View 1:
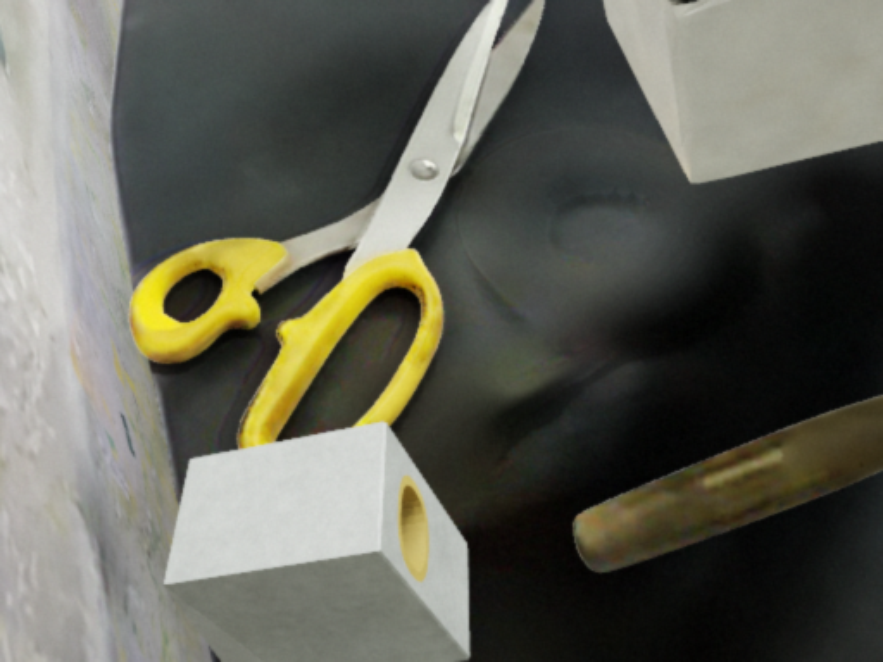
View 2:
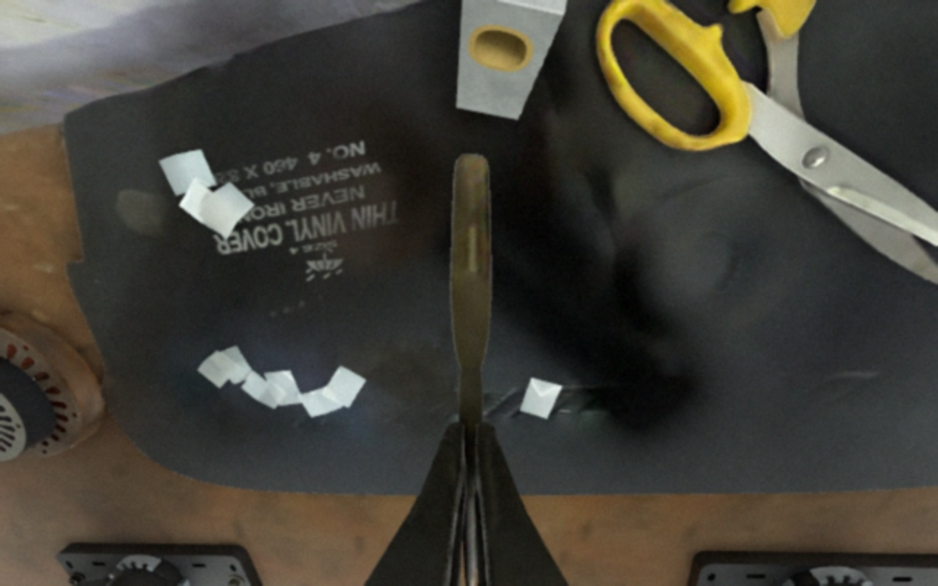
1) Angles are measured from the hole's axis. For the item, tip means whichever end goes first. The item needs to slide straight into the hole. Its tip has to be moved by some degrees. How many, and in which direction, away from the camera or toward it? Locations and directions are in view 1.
6 degrees, toward the camera.
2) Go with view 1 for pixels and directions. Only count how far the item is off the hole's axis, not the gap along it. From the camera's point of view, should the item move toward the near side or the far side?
Toward the near side.
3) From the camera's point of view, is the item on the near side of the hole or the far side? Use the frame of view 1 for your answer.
The far side.
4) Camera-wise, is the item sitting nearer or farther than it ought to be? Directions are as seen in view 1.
farther
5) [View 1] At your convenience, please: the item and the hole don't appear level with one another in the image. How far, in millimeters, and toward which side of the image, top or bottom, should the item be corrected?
Toward the top, 8.6 mm
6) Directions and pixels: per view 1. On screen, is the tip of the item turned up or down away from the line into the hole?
down
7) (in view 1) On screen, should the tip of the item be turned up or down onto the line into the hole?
up
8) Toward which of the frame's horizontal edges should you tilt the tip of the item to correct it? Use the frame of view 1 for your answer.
Toward the top edge
